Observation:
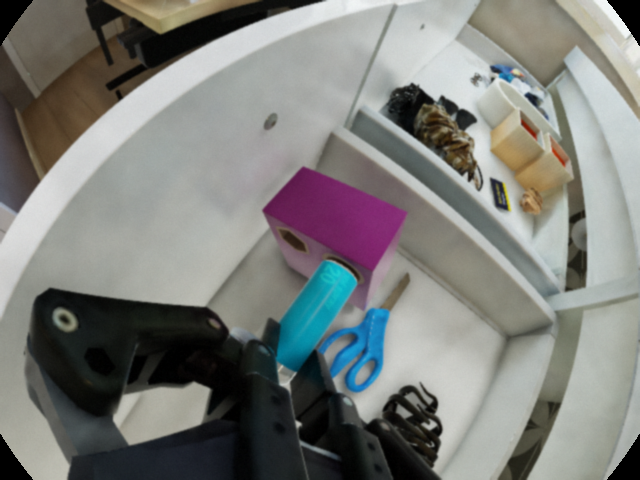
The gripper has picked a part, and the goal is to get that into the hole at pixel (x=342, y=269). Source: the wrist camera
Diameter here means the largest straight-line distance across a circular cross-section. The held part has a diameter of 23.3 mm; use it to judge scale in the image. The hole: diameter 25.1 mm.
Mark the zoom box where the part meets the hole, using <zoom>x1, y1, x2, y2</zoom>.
<zoom>240, 210, 440, 410</zoom>
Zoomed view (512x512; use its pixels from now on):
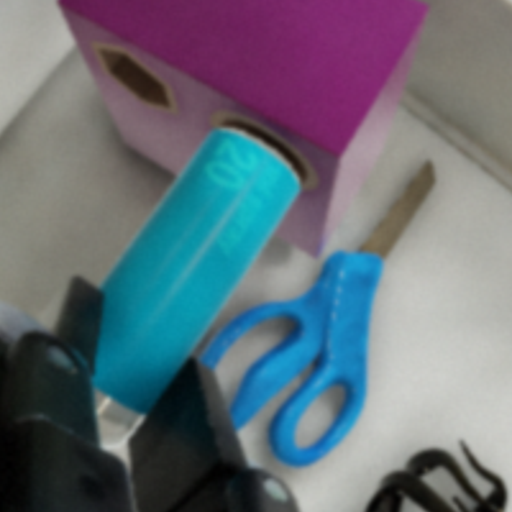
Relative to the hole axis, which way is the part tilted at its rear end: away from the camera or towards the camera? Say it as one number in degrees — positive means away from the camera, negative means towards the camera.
1
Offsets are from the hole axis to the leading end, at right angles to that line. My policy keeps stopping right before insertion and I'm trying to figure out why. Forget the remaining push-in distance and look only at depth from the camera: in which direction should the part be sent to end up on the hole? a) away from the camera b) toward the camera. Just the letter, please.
a
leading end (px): (259, 155)
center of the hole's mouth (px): (263, 152)
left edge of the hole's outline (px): (220, 123)
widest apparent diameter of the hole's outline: 103 px
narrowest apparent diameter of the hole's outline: 33 px
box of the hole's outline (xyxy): [220, 119, 307, 183]
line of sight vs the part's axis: 72°
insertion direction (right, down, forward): [0.56, -0.74, 0.36]
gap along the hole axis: 7 mm
